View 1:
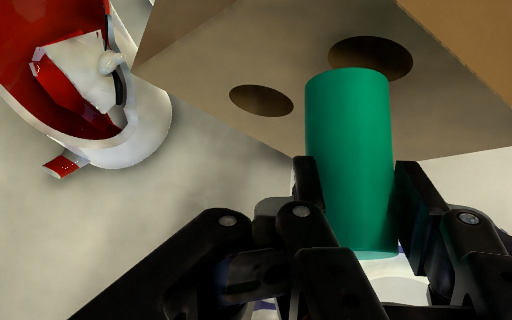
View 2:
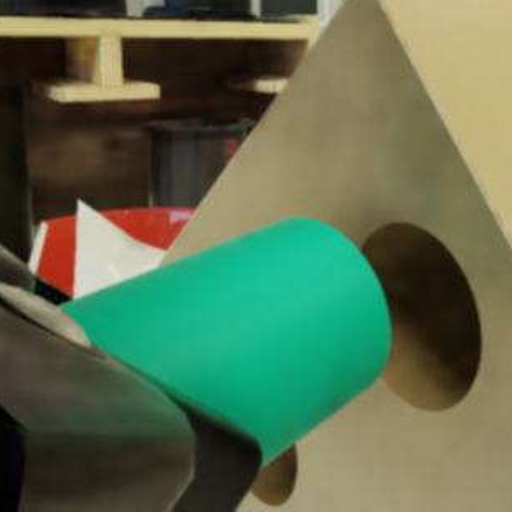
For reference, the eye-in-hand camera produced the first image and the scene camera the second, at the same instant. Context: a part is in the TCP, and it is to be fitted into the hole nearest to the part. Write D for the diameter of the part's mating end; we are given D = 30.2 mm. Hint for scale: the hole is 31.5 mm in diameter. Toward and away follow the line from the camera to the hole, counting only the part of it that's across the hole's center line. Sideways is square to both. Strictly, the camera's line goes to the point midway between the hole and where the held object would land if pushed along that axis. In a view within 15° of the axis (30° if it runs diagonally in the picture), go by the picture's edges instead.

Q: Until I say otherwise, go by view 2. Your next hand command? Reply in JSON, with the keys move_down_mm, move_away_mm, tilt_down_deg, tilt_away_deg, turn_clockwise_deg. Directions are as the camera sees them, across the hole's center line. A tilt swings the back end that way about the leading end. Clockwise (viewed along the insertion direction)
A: {"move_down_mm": 6.4, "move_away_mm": -4.3, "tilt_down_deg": -10, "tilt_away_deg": 7, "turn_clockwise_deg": 0}
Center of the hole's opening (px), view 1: (369, 61)
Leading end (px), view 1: (345, 85)
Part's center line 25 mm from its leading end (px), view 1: (348, 151)
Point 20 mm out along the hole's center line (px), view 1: (361, 107)
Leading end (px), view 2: (318, 306)
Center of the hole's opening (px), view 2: (410, 315)
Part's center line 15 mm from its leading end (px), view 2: (242, 349)
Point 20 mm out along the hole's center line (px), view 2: (309, 354)
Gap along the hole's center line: 13.6 mm
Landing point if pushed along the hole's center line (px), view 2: (384, 284)
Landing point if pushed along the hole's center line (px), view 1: (351, 54)
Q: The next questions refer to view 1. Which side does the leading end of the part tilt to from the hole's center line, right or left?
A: Left
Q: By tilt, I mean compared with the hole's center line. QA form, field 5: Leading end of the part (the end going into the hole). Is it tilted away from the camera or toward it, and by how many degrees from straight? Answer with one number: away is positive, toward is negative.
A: -4.5°
